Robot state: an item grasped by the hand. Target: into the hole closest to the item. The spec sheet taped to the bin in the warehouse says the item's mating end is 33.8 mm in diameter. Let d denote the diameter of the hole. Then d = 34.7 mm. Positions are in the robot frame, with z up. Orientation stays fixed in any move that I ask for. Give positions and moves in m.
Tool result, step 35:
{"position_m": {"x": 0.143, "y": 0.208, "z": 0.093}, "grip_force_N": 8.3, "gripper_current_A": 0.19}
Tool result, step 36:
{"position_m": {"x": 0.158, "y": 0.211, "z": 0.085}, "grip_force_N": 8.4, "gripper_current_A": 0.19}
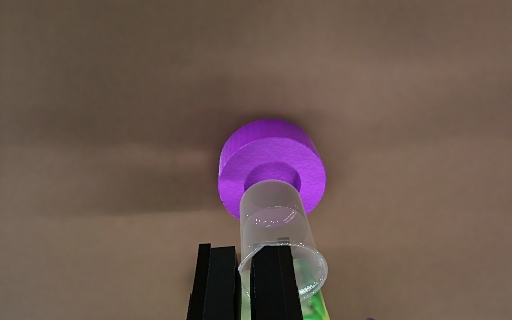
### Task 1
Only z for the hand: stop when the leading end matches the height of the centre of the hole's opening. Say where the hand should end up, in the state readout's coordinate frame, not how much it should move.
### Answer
{"x": 0.158, "y": 0.211, "z": 0.067}
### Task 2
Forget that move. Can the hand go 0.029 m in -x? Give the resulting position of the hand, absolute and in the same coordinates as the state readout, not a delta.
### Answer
{"x": 0.129, "y": 0.211, "z": 0.085}
